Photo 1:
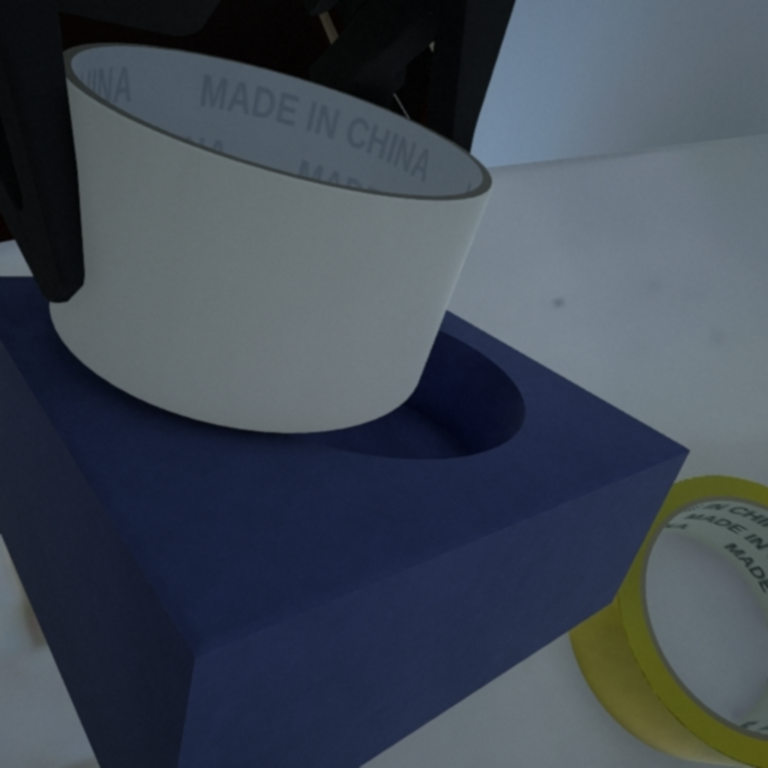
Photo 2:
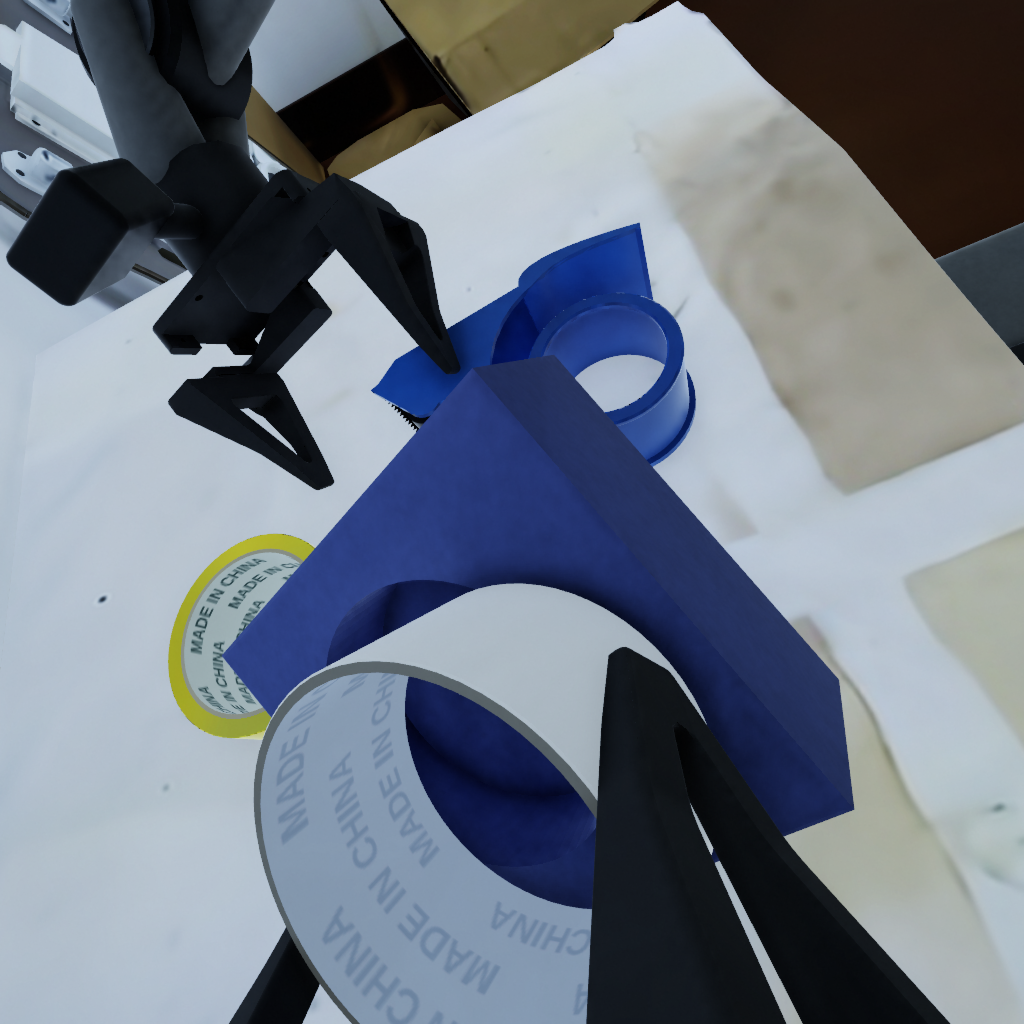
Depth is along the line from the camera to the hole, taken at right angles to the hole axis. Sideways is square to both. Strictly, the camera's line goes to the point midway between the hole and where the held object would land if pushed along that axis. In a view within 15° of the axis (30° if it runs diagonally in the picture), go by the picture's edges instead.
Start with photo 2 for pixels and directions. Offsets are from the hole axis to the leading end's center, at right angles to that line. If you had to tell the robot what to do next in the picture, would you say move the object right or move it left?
I'd say move it left.
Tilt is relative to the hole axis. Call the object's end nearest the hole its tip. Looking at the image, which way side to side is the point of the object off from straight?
Right
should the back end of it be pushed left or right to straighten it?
right
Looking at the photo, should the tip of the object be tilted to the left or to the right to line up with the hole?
To the left.
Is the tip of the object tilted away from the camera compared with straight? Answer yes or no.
yes
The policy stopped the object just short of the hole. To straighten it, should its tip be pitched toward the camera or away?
Its tip should be pitched toward the camera.
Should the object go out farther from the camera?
Yes
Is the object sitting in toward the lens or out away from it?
in
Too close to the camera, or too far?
Too close.
